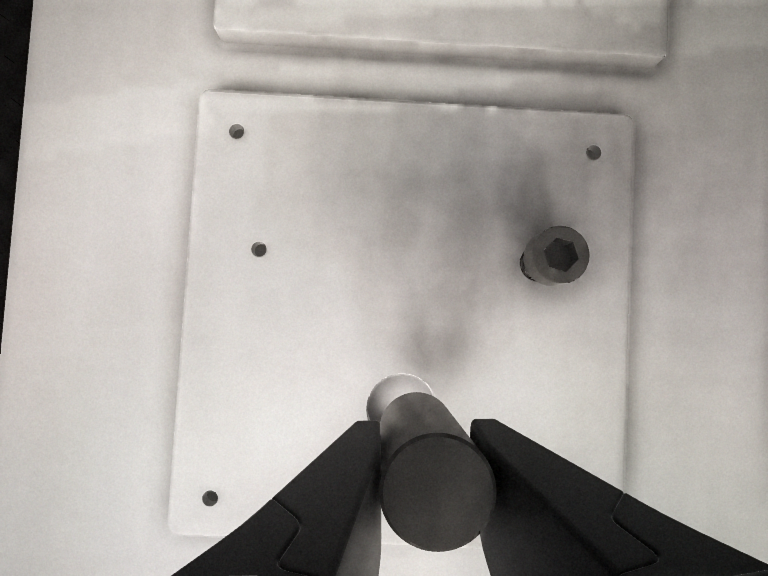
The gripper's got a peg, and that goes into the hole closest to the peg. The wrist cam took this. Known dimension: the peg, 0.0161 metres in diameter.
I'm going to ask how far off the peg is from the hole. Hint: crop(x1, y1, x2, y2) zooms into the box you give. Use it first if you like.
crop(340, 300, 510, 470)
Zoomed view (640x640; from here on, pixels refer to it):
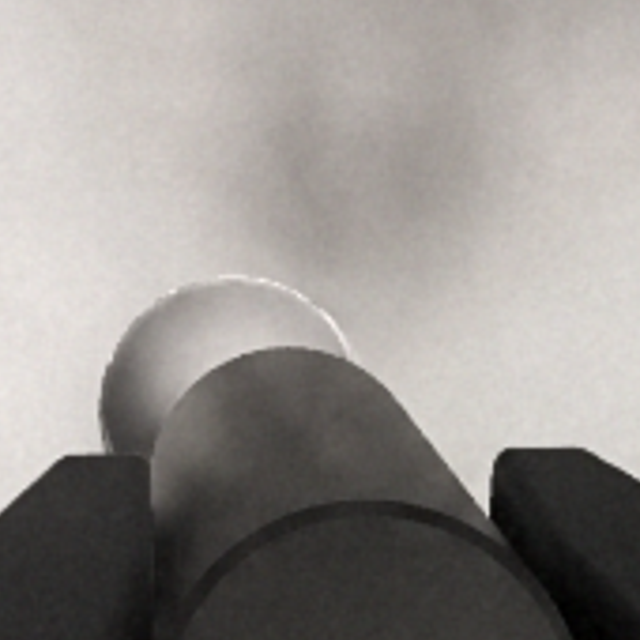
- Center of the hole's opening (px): [233, 410]
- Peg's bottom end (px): [287, 486]
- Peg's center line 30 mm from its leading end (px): [328, 605]
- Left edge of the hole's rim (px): [99, 411]
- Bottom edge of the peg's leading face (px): [288, 627]
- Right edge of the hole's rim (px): [365, 410]
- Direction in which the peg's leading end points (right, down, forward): [-0.01, 0.06, 1.00]
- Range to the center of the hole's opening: 15.2 cm
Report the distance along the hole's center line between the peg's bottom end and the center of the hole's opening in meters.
Unclear when looking along the axis: about 0.0120 to 0.0280 m. A side view would help.
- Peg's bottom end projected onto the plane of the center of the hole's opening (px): [268, 442]
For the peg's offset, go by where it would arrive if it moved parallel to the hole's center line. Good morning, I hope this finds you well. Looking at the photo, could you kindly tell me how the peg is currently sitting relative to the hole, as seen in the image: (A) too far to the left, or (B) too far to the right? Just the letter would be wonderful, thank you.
B
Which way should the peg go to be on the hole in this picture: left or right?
left
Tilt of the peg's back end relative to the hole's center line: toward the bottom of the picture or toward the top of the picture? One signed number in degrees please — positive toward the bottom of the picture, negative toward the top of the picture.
0.4
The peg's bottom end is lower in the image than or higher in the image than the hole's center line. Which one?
Lower
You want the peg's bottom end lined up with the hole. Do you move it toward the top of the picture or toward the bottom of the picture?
Up
